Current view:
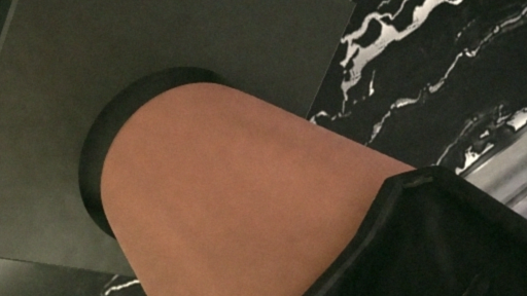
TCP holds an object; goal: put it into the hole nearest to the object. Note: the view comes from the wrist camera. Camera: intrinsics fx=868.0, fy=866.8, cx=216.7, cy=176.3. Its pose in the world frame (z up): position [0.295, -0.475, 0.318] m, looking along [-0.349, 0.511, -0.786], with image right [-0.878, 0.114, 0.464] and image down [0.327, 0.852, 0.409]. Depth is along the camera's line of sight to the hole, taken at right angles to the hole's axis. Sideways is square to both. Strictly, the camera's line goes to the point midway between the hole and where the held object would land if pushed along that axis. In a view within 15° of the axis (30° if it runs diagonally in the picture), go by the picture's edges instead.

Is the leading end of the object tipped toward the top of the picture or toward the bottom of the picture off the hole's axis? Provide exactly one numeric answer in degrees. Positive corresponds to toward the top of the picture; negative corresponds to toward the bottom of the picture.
0
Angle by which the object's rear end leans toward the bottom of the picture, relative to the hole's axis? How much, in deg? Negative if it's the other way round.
0
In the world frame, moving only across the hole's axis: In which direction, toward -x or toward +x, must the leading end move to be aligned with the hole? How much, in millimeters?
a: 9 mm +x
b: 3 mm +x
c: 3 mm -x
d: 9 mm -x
c
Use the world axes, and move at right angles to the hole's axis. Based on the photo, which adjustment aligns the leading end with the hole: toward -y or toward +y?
+y
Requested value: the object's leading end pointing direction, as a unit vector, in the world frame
[0.00, -0.01, -1.00]
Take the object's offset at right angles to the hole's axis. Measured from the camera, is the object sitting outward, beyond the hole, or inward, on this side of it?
Inward
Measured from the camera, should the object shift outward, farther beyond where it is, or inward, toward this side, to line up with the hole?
Outward
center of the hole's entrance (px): (172, 160)
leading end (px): (188, 171)
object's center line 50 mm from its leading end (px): (268, 246)
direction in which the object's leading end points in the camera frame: [-0.46, -0.42, 0.78]
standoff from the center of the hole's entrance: 20 mm
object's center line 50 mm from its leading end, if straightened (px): (268, 244)
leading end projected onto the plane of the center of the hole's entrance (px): (162, 147)
